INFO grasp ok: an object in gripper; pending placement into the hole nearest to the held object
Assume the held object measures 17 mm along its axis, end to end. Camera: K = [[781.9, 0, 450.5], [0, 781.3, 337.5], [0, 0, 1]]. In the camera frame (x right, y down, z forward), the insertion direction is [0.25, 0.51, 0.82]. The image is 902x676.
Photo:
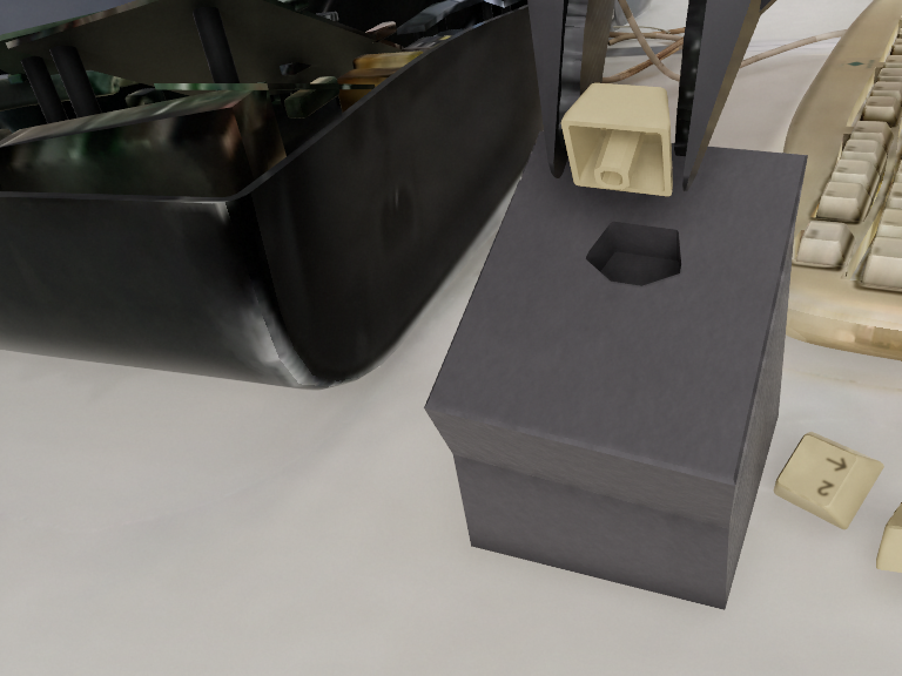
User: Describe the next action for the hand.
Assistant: Tilt the object's tail end 3.2° to the far side, pivoting on its leading end. Shift the object 0.6 mm right and 0.8 mm to the near side. Then slide it straight in.
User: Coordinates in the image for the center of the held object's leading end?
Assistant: [625, 180]
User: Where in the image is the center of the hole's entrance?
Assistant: [635, 253]
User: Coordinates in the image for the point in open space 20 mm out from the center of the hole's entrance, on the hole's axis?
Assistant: [629, 185]
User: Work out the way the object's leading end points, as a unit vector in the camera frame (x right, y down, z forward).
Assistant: [0.26, 0.46, 0.85]
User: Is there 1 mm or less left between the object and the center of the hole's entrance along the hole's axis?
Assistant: no
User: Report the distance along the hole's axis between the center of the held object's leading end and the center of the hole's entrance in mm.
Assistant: 20.5 mm
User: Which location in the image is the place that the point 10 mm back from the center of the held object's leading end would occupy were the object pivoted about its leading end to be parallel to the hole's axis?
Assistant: [621, 138]
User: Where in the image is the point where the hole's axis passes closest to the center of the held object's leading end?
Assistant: [629, 183]
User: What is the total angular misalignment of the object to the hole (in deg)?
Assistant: 3.3
